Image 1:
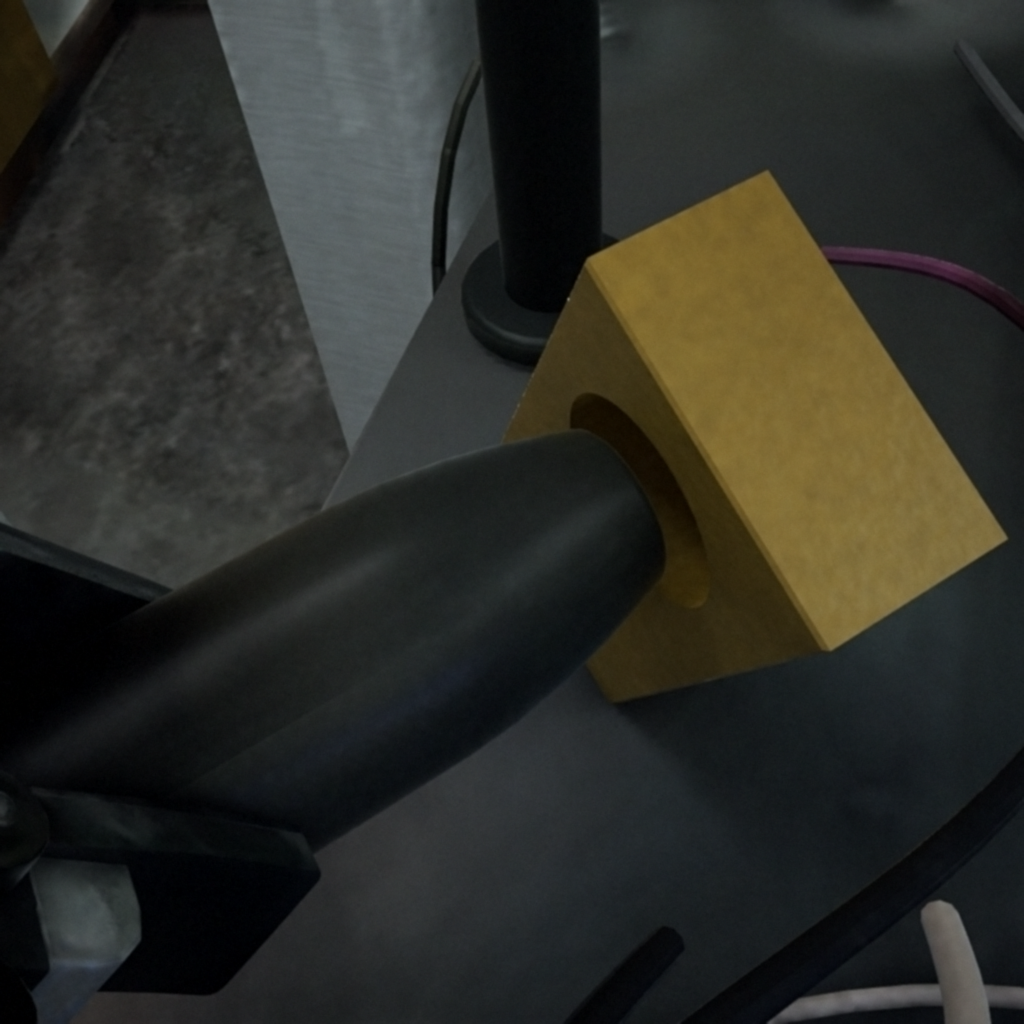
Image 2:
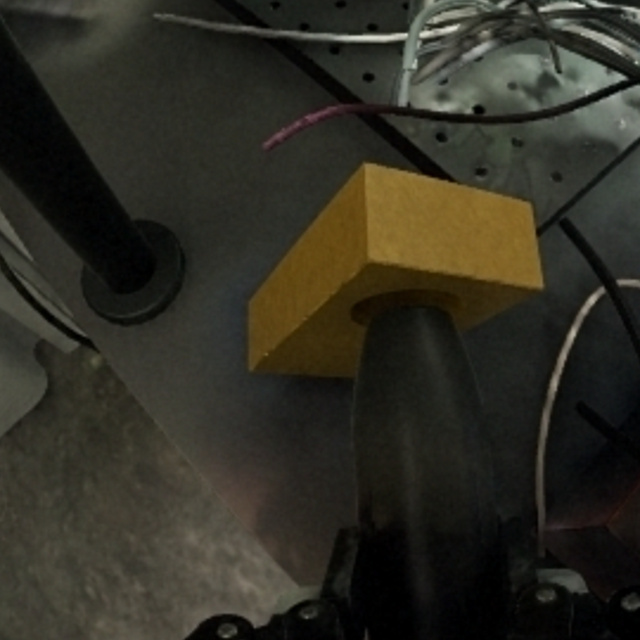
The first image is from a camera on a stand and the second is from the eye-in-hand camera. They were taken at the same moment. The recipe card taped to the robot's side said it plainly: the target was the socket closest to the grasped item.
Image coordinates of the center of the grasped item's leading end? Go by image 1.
(621, 501)
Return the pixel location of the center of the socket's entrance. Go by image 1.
(635, 501)
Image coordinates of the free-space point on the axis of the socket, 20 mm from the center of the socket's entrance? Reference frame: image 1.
(519, 566)
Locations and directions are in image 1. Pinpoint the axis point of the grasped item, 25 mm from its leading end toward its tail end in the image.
(474, 587)
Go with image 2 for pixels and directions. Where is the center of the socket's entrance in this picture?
(407, 311)
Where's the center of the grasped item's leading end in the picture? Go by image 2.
(409, 316)
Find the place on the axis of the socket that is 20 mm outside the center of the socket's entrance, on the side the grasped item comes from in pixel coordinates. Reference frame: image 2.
(412, 375)
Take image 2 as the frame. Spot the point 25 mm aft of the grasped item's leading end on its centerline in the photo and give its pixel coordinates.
(416, 399)
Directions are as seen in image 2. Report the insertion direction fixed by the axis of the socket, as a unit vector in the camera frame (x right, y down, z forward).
[-0.08, -0.97, 0.24]
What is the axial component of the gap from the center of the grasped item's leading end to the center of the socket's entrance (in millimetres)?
3
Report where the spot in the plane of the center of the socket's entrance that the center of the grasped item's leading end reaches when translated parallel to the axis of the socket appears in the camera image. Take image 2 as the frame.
(408, 308)
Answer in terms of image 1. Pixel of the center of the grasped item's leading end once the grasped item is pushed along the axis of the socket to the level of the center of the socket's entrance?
(636, 492)
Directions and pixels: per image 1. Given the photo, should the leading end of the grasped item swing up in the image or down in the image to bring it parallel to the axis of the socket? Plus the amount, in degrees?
1° down
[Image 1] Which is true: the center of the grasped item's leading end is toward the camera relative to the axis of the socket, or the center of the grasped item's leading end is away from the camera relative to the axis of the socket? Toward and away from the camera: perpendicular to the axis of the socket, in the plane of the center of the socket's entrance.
toward
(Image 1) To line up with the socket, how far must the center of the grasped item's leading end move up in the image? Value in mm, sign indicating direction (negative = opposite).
-1
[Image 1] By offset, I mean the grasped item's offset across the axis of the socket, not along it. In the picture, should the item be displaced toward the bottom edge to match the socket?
Yes
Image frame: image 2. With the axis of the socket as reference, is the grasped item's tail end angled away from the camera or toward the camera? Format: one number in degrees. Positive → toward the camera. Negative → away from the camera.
-1
